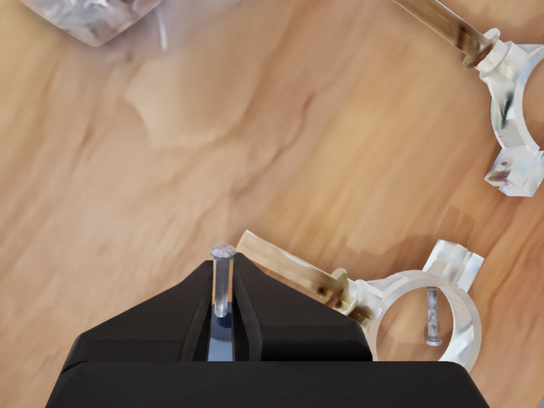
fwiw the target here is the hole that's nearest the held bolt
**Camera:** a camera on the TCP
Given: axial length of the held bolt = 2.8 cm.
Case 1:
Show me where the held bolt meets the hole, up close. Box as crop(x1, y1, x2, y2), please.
crop(170, 210, 300, 340)
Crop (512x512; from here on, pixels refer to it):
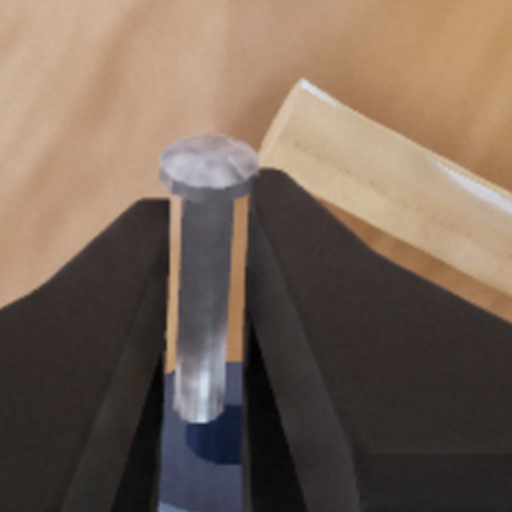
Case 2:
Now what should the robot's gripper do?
Swing the held bolt's tail end 2.4° away from the viewer, pivoting on its leading end. Shift the held bolt 3 mm to the right and 5 mm away from the viewer. Then guide it straight in.
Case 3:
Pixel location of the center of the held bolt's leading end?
(198, 406)
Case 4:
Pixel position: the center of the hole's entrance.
(231, 434)
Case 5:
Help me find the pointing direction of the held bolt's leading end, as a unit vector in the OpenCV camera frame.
[-0.09, 0.89, 0.45]
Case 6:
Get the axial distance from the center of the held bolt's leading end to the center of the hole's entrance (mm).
7
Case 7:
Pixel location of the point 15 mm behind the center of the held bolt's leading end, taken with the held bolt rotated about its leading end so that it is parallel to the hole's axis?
(203, 267)
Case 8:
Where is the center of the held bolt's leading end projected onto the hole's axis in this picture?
(233, 374)
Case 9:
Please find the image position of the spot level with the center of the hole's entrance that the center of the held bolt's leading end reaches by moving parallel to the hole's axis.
(196, 467)
